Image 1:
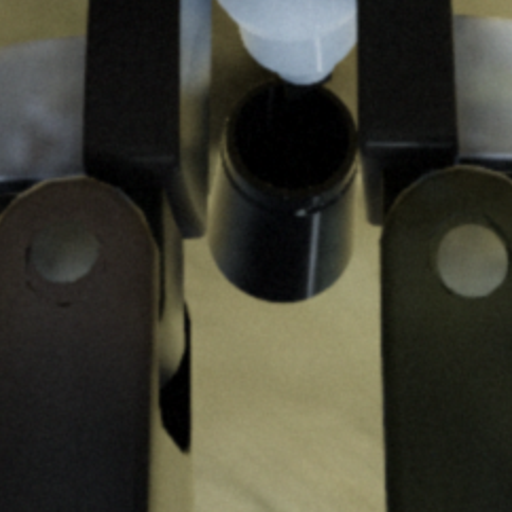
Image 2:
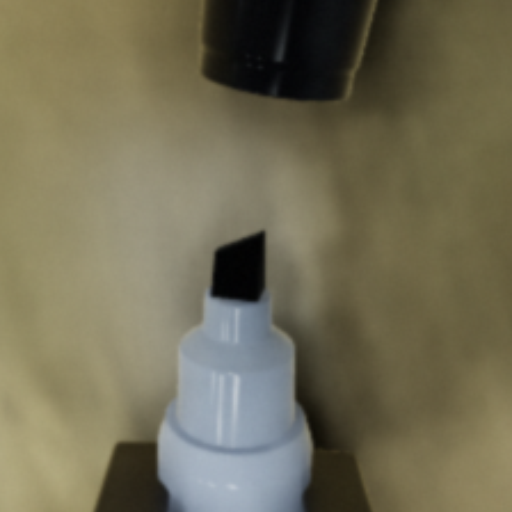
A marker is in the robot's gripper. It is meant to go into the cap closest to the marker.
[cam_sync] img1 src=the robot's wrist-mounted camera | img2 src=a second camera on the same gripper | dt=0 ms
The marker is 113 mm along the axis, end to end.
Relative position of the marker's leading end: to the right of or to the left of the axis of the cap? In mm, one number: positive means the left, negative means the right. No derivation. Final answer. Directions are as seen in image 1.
-0.4

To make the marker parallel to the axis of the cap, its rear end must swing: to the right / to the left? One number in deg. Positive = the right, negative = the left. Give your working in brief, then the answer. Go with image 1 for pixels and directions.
Leading end at (300, 92)
10 mm back along its center line: (293, 39)
If it were straight, that would be at (306, 40)
The difference has a component of 13.4 px to the left
At about 9.95 px/mm, that's 13.4 / 9.95 = 1.3 mm
Its rear end leans asin(1.3 / 10) = 7° that way, so its leading end points to the right
=> 7

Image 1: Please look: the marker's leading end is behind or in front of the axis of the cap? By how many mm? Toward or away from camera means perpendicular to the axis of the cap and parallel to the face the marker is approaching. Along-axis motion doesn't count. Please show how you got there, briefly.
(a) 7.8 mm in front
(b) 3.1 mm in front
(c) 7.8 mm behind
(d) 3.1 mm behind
Image 1: leading end at (300, 92), cap at (291, 135)
Image 2: leading end at (248, 231), cap at (273, 84)
Let g be the gap along the axis, d the offset away from image 1's camera, and s the offset to the right in image 1
s ≈ 0.4 mm
In image 1 it looks 4.4 mm out along the axis: 0.49 g + 0.87 d = 4.4
In image 2 it looks 14.8 mm out along the axis: 0.99 g - 0.16 d + 0.03 s = 14.8
Solving: g = 14.4 mm, d = -3.1 mm
=> b
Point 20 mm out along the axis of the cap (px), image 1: (302, 38)
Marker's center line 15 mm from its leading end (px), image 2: (244, 366)
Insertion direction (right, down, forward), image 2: [0.15, -0.96, -0.25]
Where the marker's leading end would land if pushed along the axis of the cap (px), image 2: (272, 89)
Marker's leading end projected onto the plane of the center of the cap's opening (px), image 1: (292, 160)

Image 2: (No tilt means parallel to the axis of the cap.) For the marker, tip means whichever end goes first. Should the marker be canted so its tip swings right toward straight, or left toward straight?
Right

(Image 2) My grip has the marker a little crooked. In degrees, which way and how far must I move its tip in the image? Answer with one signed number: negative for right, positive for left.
-8°
